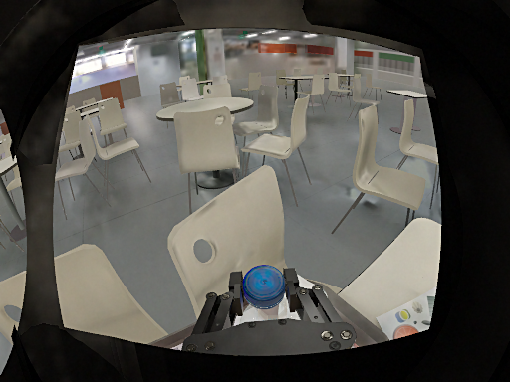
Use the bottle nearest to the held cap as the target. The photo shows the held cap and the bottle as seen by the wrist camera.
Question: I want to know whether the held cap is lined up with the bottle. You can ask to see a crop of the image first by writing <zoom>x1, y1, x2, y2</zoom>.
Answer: <zoom>220, 270, 320, 370</zoom>
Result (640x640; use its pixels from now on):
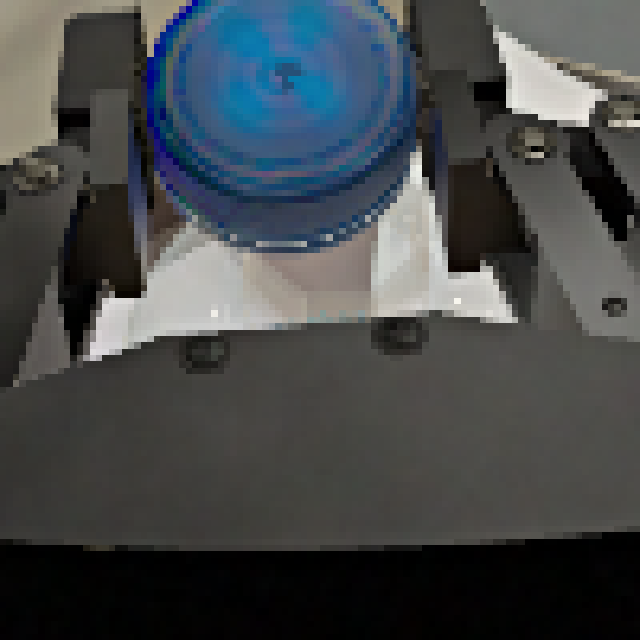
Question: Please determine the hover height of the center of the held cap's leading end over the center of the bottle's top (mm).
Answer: 23.1
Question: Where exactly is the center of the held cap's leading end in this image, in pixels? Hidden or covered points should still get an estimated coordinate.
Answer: [283, 141]
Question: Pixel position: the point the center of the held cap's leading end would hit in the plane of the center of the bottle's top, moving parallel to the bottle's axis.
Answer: [286, 235]
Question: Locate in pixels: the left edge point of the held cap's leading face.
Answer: [153, 141]
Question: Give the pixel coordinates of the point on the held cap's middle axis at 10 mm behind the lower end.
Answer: [282, 103]
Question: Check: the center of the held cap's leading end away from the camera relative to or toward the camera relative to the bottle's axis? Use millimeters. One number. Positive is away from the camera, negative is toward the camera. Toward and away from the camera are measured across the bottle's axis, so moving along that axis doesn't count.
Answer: -2.0
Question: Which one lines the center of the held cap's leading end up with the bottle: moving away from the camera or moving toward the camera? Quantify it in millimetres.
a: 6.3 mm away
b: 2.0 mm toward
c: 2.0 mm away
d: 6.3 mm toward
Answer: c
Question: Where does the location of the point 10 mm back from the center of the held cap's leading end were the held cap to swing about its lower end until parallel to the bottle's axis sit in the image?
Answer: [282, 94]
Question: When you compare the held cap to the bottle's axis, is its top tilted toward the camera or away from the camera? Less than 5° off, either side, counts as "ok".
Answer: toward
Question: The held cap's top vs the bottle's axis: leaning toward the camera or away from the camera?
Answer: toward
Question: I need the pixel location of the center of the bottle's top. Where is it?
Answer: [336, 221]
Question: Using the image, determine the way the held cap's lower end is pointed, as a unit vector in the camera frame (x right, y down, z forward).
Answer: [0.05, 0.77, 0.63]
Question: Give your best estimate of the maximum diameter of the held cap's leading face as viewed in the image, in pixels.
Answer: 262
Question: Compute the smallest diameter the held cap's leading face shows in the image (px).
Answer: 224
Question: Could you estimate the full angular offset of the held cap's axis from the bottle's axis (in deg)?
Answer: 7
